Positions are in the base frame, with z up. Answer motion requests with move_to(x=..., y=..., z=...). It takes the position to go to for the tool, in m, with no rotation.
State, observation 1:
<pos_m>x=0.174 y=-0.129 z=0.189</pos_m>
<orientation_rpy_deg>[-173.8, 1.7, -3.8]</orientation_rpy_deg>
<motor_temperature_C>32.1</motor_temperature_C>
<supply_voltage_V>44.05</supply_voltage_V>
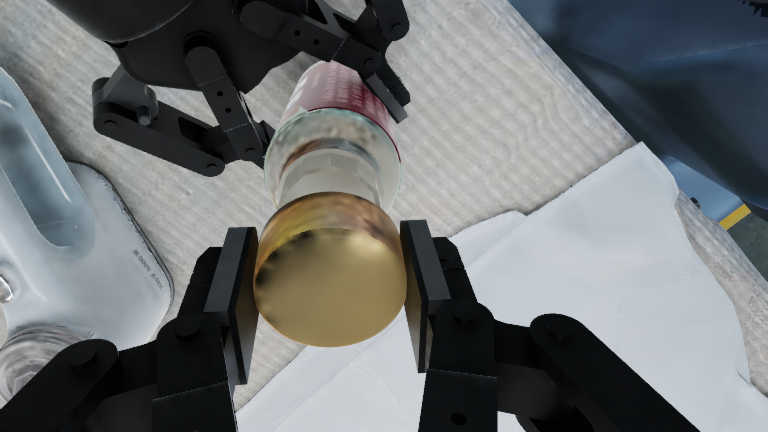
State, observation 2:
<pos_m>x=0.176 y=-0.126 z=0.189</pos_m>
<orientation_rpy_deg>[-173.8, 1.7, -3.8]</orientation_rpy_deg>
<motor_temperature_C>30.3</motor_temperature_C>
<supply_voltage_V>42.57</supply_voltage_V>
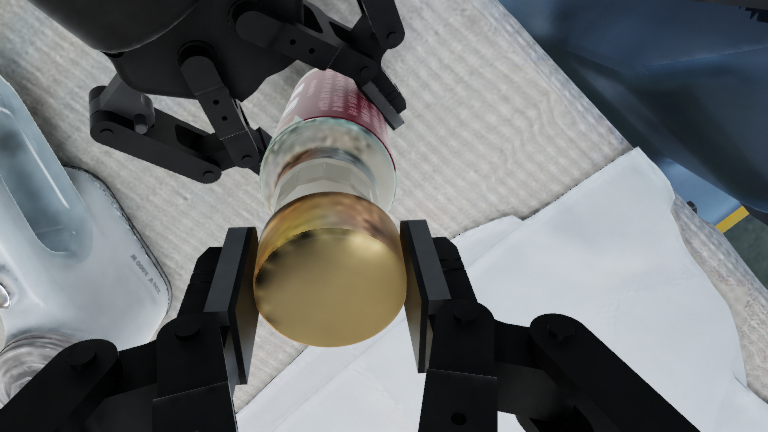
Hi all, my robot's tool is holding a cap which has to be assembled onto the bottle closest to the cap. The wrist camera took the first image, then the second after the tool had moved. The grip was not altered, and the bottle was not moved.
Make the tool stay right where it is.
move_to(x=0.176, y=-0.126, z=0.189)
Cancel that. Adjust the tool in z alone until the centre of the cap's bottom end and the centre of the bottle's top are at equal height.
move_to(x=0.176, y=-0.126, z=0.163)
